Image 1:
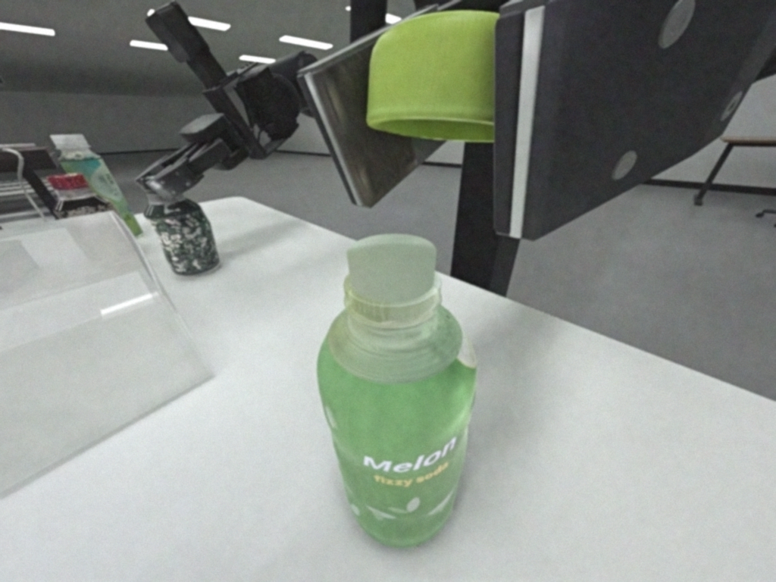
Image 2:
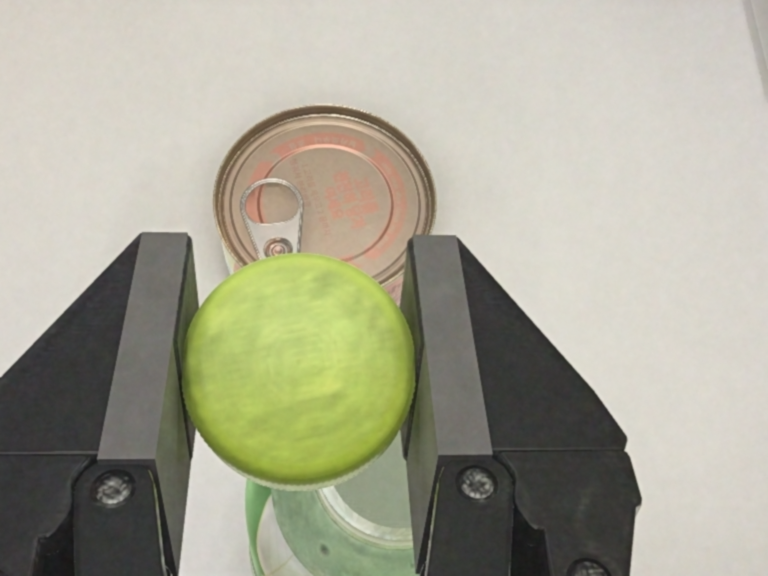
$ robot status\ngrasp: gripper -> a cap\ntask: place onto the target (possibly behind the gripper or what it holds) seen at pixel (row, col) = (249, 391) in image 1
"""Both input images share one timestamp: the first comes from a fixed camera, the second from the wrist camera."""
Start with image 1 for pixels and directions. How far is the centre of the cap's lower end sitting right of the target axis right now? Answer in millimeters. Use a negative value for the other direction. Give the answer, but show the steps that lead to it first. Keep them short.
Leading end at (447, 132), target at (391, 249)
Gap along the axis ≈ 29.2 mm
Pushed straight on, it lands at (436, 268)
Its miss has a component of 45.6 px right
Scale that way ≈ 3.7 px/mm
Offset = 45.6 / 3.7 = 12.3 mm
Answer: 12.3
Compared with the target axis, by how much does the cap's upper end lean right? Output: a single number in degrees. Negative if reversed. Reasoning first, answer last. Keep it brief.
Leading end at (447, 132)
10 mm back along its center line: (458, 65)
If it were straight, that would be at (453, 63)
The difference has a component of 5.9 px right
At about 5.95 px/mm, that's 5.9 / 5.95 = 1.0 mm
Its upper end leans asin(1.0 / 10) = 6° that way, so its leading end points left
Answer: 6
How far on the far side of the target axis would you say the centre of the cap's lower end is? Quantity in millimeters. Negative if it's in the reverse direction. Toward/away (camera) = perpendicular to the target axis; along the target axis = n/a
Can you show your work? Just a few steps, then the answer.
Image 1: leading end at (447, 132), target at (391, 249)
Image 2: leading end at (300, 376), target at (404, 440)
Let g be the gap along the axis, d the offset away from image 1's camera, and s the offset to the right in image 1
s ≈ 12.3 mm
In image 1 it looks 21.7 mm out along the axis: 0.92 g + 0.4 d - 0.03 s = 21.7
In image 2 it looks -16.3 mm across the axis (right is positive): 0.85 d - 0.53 s = -16.3
Solving: g = 29.0 mm, d = -11.5 mm
Answer: -11.5
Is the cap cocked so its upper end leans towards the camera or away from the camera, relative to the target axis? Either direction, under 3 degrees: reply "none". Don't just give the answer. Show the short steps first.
If it were straight, the cap would be seen about 88° from end-on
It's seen about 96° from end-on
Its upper end leans 96 - 88 = 8° away from the camera, so its leading end points towards the camera
Answer: away
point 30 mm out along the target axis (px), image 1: (388, 128)
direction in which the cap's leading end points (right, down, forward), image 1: [-0.08, 0.90, 0.43]
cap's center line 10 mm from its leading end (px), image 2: (299, 364)
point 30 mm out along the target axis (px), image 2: (423, 385)
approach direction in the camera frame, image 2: [-0.06, 0.40, 0.91]
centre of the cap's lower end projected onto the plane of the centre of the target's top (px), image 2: (304, 431)
